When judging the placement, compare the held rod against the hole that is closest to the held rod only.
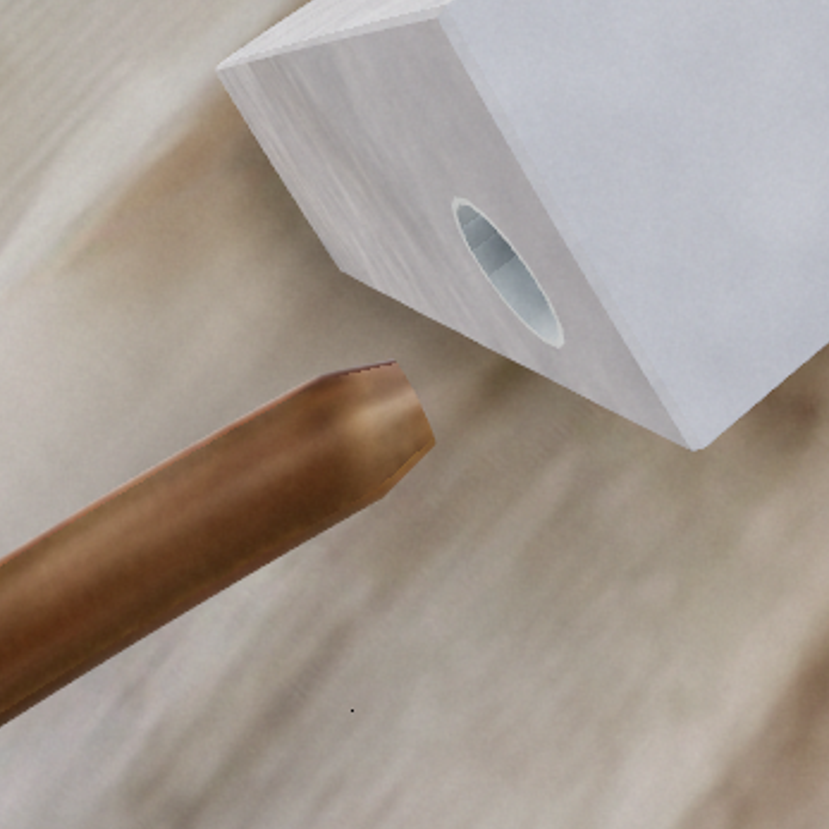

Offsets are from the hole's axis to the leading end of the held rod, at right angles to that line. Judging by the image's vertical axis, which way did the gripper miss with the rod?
Down
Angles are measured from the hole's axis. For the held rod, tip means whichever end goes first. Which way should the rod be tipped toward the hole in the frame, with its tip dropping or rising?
rising
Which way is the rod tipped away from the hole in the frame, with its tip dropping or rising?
dropping
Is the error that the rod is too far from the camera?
Yes
